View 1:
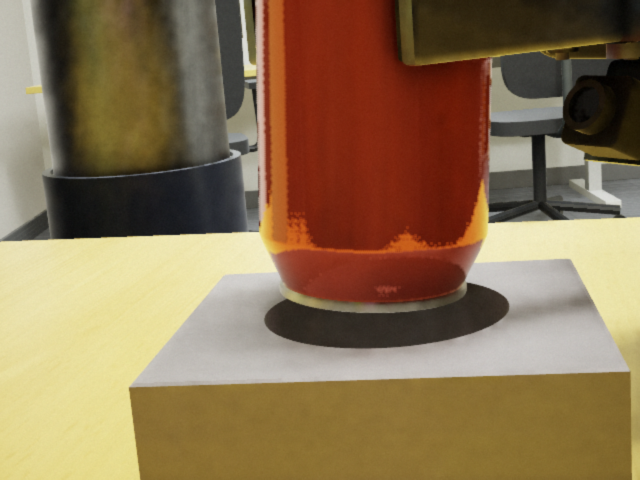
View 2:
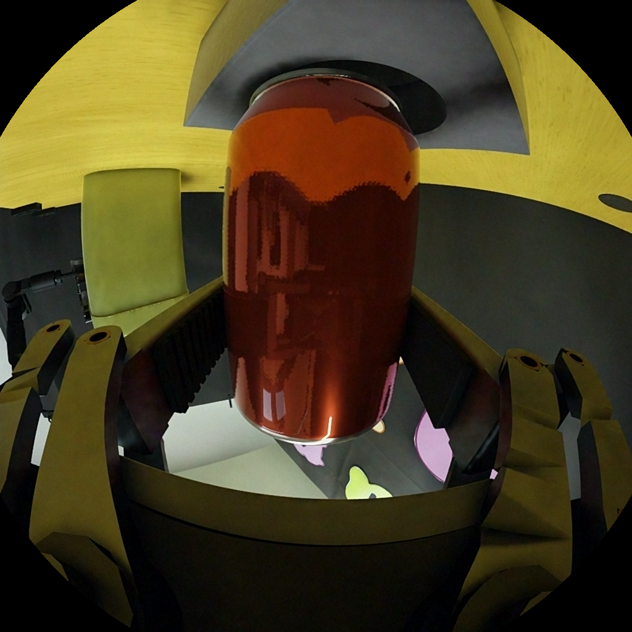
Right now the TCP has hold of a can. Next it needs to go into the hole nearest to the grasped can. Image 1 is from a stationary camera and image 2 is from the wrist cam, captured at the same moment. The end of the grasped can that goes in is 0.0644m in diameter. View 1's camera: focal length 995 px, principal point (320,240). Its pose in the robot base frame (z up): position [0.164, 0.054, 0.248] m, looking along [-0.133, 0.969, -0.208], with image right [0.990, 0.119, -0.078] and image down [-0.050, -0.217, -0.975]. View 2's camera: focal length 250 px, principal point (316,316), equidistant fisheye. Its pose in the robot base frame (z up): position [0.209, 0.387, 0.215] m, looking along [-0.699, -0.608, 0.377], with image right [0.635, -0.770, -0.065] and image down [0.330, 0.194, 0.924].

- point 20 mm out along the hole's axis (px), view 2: (351,156)
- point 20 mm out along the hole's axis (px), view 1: (381,238)
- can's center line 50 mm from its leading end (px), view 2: (319,242)
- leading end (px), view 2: (325,109)
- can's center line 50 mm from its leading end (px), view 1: (372,114)
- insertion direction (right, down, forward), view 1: [0.08, 0.97, 0.21]

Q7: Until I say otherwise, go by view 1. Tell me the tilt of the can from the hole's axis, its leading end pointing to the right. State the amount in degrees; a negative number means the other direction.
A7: -4
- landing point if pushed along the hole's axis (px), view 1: (373,299)
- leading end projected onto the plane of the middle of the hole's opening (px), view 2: (326,103)
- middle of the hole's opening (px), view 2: (354,109)

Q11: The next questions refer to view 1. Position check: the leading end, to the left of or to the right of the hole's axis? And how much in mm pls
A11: left, 3.3 mm

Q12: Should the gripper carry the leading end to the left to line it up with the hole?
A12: no
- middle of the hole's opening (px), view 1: (385,309)

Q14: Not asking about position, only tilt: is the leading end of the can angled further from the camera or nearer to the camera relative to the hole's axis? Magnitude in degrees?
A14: nearer, 2 degrees
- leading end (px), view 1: (372,289)

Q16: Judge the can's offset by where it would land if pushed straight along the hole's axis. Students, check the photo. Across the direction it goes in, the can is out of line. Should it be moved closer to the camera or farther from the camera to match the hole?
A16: Closer

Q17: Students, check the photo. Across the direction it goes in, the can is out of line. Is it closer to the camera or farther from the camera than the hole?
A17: Farther
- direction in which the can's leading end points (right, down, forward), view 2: [0.05, -0.95, -0.31]

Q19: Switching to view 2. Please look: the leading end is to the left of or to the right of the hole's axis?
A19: left

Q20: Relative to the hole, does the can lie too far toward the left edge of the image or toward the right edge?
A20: It lies too far toward the left edge.
